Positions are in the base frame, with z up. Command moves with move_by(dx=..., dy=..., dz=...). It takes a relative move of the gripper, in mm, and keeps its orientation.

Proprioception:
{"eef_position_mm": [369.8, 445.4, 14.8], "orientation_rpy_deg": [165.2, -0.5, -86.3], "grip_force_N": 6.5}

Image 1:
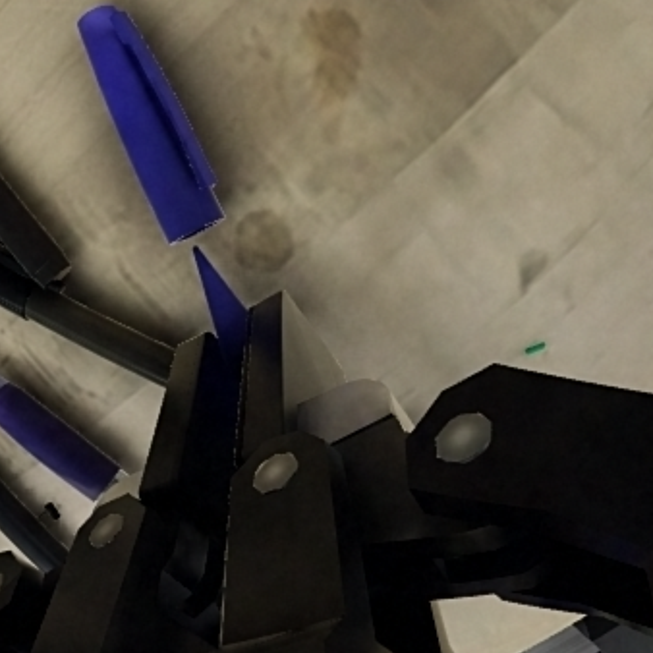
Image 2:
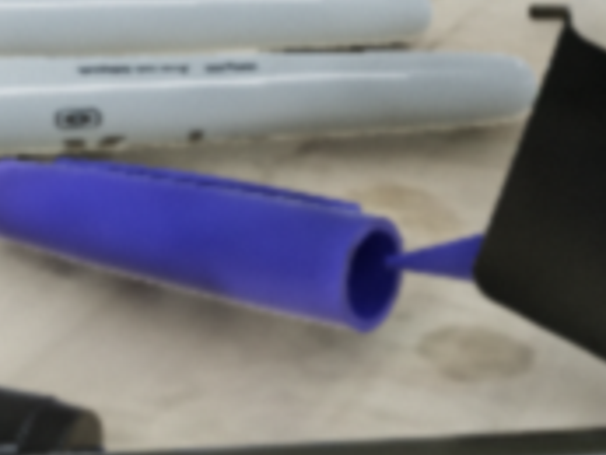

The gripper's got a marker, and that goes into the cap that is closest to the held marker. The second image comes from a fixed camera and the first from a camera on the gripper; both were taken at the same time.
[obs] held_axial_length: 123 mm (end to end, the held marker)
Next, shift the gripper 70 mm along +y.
move_by(dx=0.0, dy=70.0, dz=0.0)
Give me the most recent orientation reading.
[165.2, -0.5, -86.3]
